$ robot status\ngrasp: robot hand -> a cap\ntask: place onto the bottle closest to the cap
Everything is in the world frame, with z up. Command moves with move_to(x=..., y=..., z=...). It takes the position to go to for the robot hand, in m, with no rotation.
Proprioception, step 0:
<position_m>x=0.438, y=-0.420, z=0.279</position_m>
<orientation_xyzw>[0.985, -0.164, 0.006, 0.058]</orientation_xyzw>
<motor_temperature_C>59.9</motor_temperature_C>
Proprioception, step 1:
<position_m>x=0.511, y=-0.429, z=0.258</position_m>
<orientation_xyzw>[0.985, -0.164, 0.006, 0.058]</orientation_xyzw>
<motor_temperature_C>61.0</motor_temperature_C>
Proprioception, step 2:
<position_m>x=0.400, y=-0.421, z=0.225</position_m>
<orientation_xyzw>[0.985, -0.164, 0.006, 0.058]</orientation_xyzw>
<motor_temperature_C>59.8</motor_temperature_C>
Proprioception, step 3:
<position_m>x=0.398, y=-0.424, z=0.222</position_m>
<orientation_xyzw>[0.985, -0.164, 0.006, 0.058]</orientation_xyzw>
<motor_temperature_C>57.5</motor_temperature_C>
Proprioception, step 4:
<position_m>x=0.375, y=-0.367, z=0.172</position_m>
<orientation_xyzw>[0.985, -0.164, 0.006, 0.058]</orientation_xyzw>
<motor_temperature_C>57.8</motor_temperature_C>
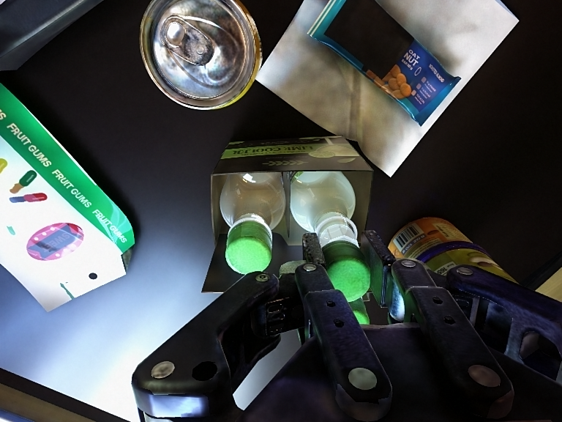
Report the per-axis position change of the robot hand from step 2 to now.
x=-0.025, y=0.054, z=-0.053

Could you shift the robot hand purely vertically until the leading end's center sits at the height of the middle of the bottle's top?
move_to(x=0.375, y=-0.367, z=0.159)
